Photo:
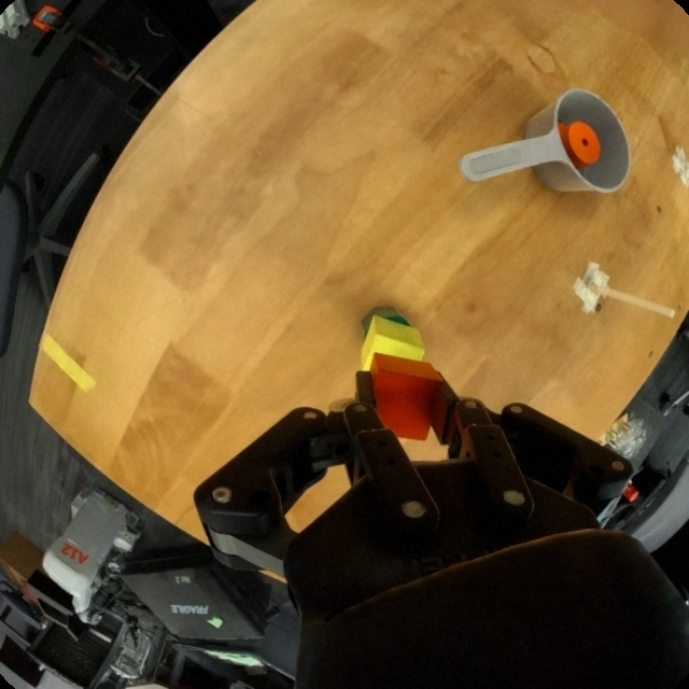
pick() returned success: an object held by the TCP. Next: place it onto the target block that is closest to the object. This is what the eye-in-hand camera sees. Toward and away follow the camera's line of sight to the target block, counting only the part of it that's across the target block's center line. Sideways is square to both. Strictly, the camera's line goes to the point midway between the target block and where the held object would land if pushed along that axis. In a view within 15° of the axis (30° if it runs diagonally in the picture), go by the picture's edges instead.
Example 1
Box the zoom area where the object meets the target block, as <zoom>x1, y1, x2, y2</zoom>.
<zoom>300, 280, 460, 440</zoom>
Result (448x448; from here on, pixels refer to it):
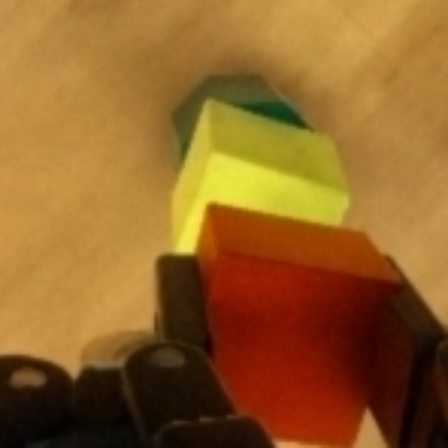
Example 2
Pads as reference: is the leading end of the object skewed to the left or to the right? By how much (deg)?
0°
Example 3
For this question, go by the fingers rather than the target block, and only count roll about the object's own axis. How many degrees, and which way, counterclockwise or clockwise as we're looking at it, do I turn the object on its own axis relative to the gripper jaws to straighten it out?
12 degrees counterclockwise
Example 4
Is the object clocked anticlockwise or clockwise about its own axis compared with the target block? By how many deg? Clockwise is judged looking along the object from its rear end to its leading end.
6° anticlockwise
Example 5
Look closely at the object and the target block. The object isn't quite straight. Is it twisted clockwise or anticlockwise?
anticlockwise
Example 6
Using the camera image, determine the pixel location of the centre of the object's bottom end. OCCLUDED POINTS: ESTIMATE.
(268, 292)
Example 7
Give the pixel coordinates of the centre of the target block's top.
(262, 229)
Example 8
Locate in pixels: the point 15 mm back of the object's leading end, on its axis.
(282, 325)
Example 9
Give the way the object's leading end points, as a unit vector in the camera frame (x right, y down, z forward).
[-0.02, -0.28, 0.96]
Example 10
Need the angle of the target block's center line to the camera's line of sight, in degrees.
23
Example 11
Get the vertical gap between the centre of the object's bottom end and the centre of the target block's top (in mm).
31.6
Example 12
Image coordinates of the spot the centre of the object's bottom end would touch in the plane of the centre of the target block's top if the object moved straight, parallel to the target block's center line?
(245, 234)
